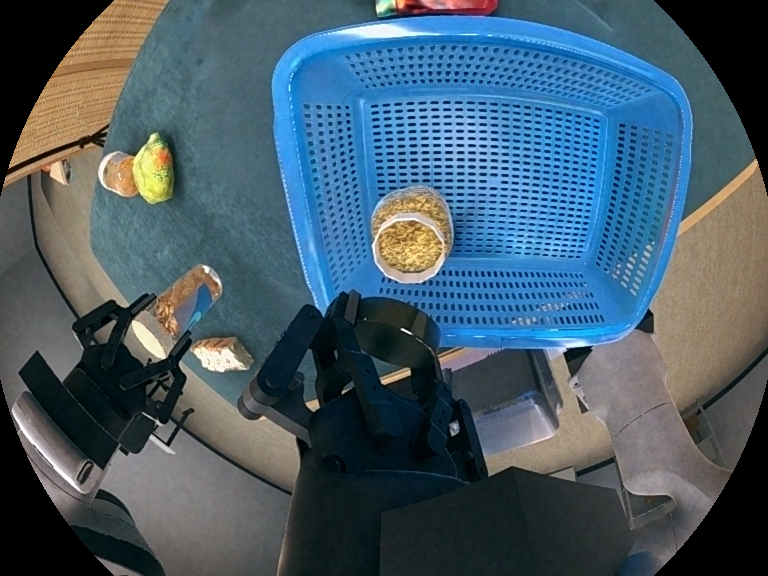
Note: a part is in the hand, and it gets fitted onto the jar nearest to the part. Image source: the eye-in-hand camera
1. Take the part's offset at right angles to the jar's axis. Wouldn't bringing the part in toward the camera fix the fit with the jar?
Yes
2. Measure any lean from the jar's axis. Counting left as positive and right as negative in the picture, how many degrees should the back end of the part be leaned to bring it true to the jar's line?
-9°
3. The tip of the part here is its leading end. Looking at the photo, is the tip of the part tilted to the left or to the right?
To the right.
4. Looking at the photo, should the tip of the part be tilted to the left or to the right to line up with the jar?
To the left.
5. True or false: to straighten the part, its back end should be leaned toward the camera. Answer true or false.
true
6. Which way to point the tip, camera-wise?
Away from the camera.
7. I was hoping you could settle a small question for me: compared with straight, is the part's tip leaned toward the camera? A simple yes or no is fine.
Yes
